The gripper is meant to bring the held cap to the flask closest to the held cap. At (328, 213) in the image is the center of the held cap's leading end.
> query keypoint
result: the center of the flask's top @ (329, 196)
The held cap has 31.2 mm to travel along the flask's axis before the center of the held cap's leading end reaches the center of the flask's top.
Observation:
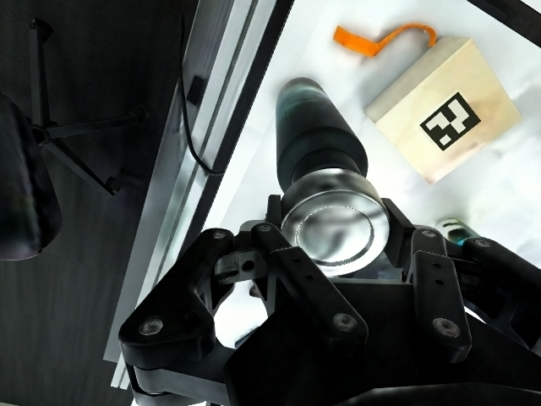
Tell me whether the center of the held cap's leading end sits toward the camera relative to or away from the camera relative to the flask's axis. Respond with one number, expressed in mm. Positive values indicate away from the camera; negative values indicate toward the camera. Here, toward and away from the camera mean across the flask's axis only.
-9
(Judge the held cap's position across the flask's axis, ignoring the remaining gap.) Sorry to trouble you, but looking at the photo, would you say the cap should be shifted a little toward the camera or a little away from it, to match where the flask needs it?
away
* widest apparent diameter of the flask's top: 74 px
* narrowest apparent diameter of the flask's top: 62 px
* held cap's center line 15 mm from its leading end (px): (332, 229)
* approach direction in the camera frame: [0.01, -0.53, 0.85]
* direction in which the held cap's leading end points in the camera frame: [0.02, -0.55, 0.83]
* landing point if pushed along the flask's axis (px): (320, 186)
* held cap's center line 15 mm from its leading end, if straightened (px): (332, 229)
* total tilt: 2°
